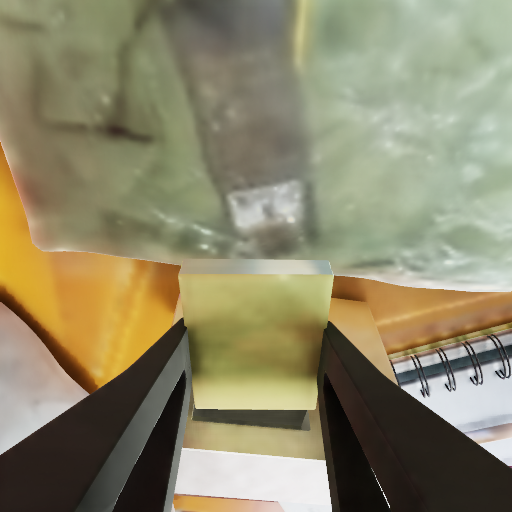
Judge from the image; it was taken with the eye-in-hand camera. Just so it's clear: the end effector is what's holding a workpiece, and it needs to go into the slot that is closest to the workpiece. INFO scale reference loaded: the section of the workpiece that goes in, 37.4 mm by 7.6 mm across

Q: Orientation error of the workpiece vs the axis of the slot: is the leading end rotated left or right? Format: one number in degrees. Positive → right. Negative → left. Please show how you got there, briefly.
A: Leading end at [255, 400]
50 mm back along its center line: [256, 269]
If it were straight, that would be at [287, 274]
The difference has a component of 30.4 px left
At about 4.0 px/mm, that's 30.4 / 4.0 = 7.6 mm
Its rear end leans asin(7.6 / 50) = 9° that way, so its leading end points right
Answer: 9
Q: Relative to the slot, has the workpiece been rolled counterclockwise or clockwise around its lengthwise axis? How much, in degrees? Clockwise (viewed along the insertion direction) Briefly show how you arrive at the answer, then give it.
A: Across its leading end, its midline runs from [196, 400] to [314, 401]
Matched to the slot, that would run from [196, 400] to [314, 401]
So it's rolled about 0°
Answer: 0°
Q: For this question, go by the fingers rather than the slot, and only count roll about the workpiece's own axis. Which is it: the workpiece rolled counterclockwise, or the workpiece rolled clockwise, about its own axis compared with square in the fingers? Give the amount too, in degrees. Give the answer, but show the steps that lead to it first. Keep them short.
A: Across its leading end, its midline runs from [196, 400] to [314, 401]
Square in the fingers, that would run from [196, 400] to [314, 401]
So it's rolled about 0°
Answer: 0°
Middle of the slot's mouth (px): [251, 414]
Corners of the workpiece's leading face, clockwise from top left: [198, 390], [312, 391], [315, 411], [195, 410]
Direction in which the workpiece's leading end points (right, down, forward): [-0.01, 0.85, 0.53]
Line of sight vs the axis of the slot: 36°
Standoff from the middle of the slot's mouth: 7.2 mm
